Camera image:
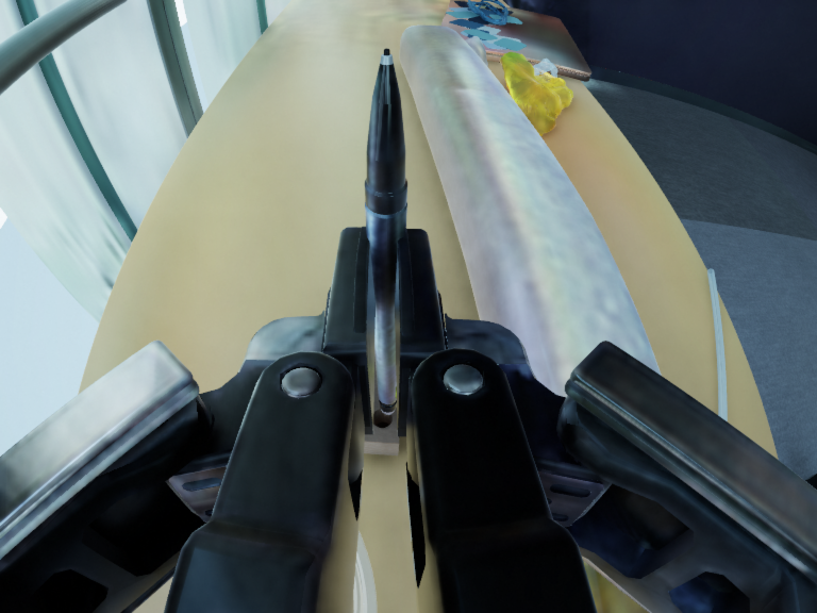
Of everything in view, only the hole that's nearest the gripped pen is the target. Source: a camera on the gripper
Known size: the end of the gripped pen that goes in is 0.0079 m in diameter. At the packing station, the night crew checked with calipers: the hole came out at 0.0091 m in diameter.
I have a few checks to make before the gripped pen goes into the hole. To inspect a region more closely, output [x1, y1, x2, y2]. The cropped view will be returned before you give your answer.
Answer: [340, 360, 450, 470]
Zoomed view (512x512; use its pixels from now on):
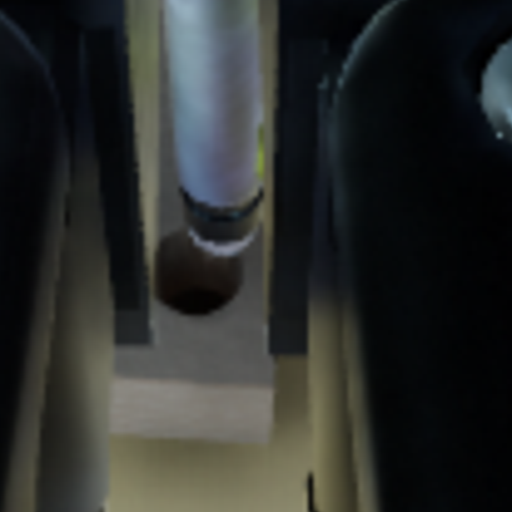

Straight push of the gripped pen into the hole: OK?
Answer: Not yet. Shift the gripped pen 2.8 mm left and 3.7 mm to the near side. Then push it straight in.
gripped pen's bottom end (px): (223, 224)
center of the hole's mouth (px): (194, 271)
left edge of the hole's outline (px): (146, 272)
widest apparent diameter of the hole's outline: 96 px
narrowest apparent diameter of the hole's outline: 89 px
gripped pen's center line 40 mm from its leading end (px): (219, 60)
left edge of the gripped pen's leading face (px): (188, 225)
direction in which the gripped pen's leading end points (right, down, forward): [-0.04, 0.54, 0.84]
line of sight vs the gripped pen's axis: 18°
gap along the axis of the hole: 3.0 mm
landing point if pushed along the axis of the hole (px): (223, 234)
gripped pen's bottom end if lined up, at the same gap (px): (194, 261)
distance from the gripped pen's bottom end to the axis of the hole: 4.6 mm
